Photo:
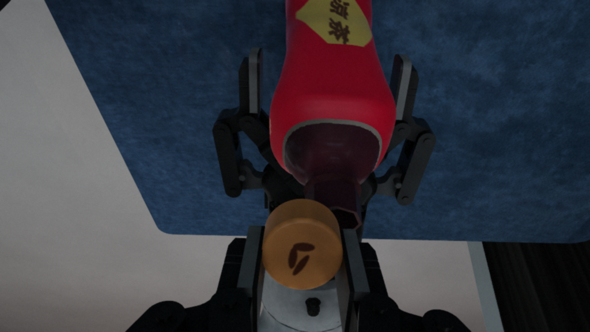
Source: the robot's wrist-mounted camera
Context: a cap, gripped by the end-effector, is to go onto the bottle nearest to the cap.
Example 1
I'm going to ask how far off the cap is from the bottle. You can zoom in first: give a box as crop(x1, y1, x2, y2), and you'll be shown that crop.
crop(200, 130, 380, 310)
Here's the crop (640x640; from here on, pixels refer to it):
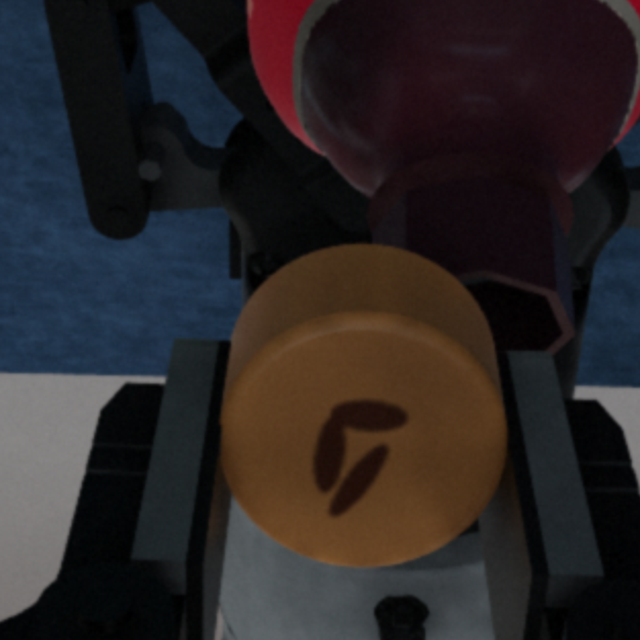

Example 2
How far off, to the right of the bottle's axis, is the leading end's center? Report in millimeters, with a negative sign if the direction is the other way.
-13.1

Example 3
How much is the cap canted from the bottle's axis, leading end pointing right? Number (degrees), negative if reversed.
-2.5

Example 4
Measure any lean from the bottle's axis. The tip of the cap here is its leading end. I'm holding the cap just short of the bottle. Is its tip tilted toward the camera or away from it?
Away from the camera.

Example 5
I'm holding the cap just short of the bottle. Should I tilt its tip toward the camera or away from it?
Toward the camera.

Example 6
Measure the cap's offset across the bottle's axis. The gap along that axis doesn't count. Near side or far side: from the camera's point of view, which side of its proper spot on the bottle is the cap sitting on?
Near side

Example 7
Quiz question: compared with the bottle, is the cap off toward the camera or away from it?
Toward it
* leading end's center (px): (361, 365)
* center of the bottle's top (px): (472, 329)
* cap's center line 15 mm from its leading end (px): (362, 434)
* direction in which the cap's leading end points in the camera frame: [0.01, -0.32, 0.95]
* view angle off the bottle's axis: 57.2°
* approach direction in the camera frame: [0.04, -0.76, 0.65]
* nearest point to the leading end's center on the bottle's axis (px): (475, 406)
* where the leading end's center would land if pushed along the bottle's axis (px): (363, 287)
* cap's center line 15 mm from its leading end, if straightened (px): (358, 486)
